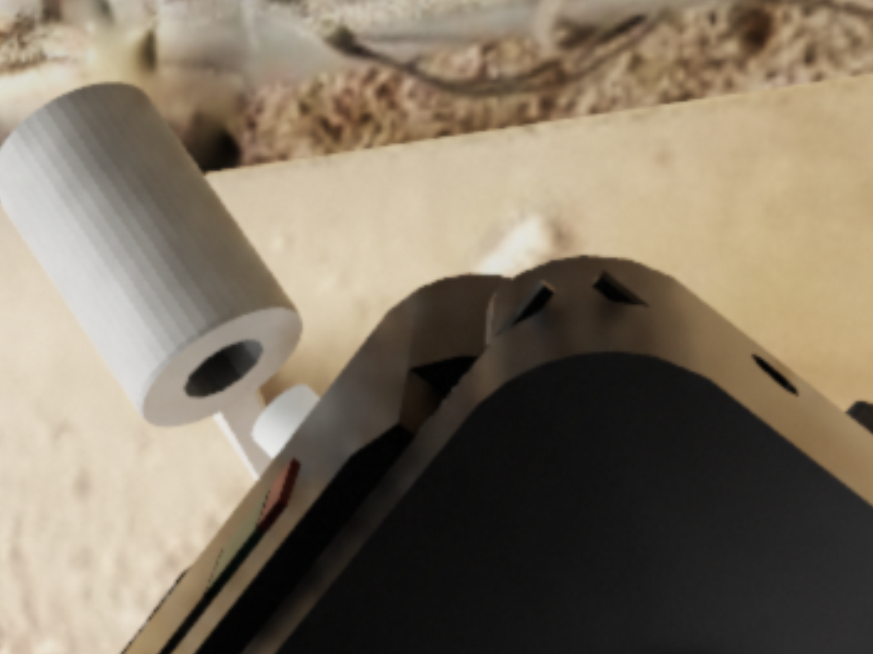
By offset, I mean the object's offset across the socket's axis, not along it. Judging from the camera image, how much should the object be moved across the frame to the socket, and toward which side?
2.3 mm toward the left
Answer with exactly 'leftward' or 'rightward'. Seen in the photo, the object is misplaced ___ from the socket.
rightward
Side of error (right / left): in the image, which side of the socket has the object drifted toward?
Right
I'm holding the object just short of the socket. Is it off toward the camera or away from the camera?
It's off away from the camera.
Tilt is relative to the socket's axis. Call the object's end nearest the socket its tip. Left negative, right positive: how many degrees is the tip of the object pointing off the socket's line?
-10°
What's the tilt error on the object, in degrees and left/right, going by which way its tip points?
10° left
